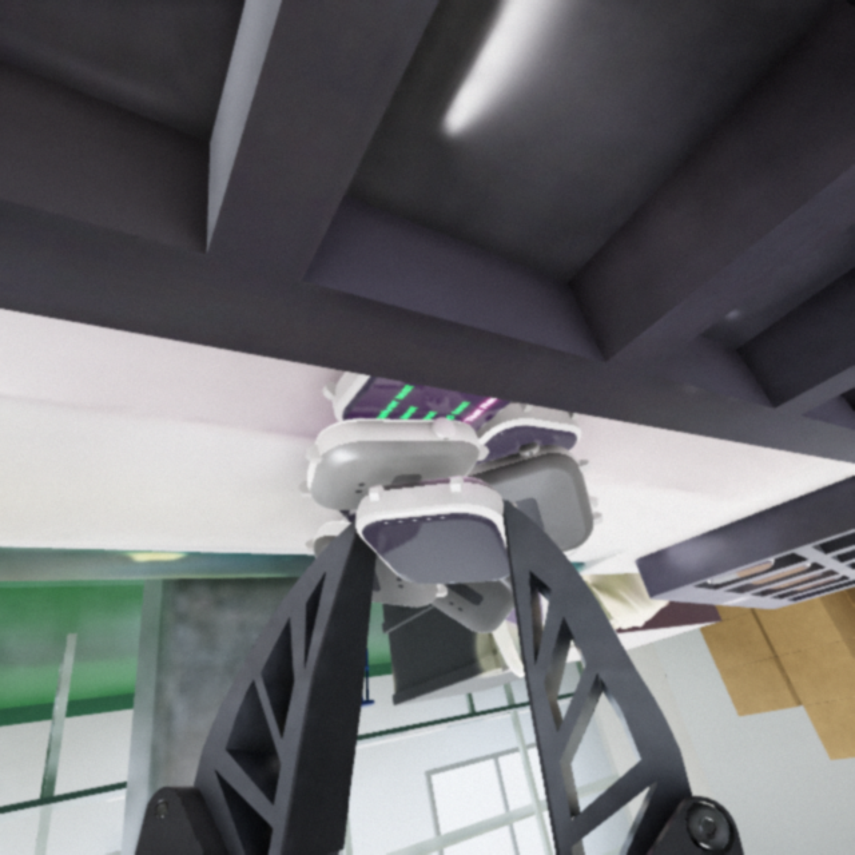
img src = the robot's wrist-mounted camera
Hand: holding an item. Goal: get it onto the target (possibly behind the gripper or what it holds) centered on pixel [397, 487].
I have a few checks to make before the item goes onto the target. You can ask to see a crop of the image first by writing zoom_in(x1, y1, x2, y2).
zoom_in(220, 350, 660, 790)
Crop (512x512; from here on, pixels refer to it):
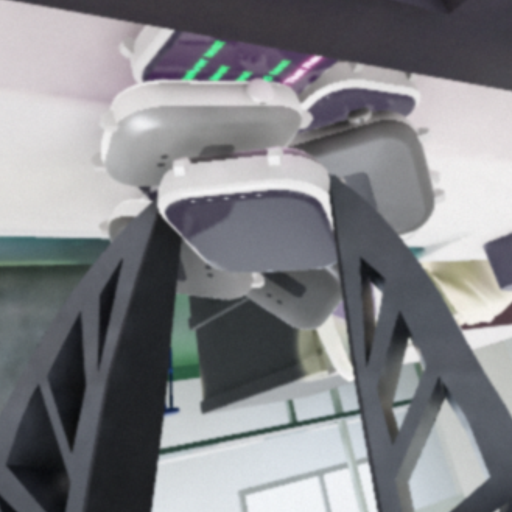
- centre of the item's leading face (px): [260, 191]
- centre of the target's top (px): [206, 160]
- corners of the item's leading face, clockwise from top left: [160, 155], [311, 137], [345, 221], [221, 231]
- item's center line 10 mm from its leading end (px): [258, 231]
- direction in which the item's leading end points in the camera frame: [0.05, -0.81, 0.59]
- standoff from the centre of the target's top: 9.3 mm
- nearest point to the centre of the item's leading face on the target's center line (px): [212, 196]
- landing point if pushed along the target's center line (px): [252, 155]
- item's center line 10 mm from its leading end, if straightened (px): [269, 232]
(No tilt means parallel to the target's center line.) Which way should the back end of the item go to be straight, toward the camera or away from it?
Away from the camera, by 5.8°.
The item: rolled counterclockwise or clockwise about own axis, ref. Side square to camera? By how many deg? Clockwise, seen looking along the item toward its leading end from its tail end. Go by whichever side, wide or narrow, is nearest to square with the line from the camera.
counterclockwise, 16.6°
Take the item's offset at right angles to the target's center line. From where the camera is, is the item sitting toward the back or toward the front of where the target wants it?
back
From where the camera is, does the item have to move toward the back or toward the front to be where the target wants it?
front
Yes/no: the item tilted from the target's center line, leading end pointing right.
yes
